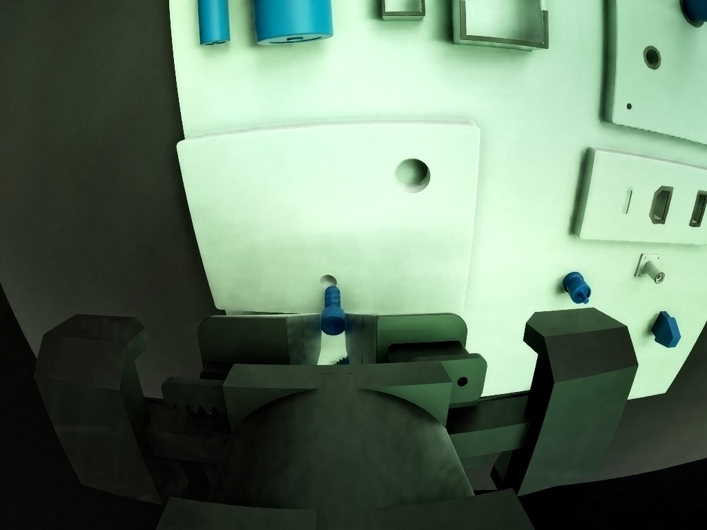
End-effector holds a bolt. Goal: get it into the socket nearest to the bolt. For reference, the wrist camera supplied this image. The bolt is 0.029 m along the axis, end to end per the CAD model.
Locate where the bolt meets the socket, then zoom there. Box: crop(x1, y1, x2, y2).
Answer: crop(270, 240, 370, 340)
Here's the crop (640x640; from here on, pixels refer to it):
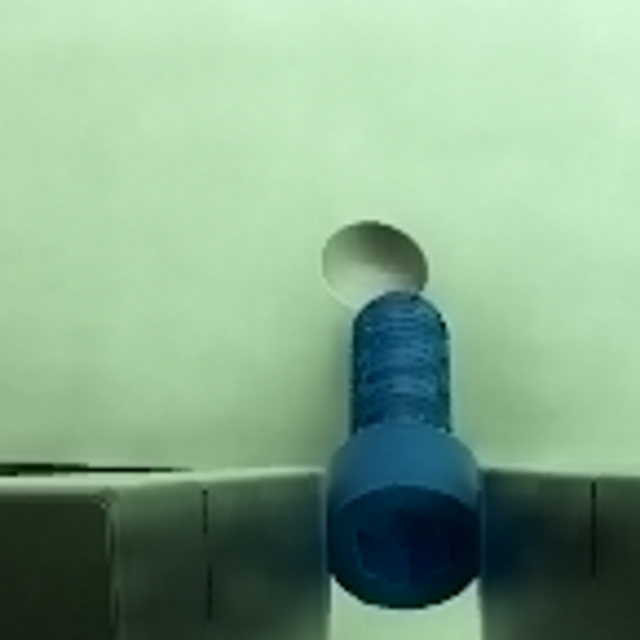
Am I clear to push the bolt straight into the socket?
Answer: Not yet. Tilt the bolt's tail end 10° to the left, pivoting on its leading end. Move the bolt 3.7 mm to the left and 3.7 mm toward the viewer. Then guide it straight in.
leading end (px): (400, 331)
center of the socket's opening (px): (373, 268)
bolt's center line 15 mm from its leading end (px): (402, 439)
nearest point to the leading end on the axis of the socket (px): (368, 284)
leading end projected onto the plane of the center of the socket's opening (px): (404, 315)
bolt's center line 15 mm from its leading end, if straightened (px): (370, 436)
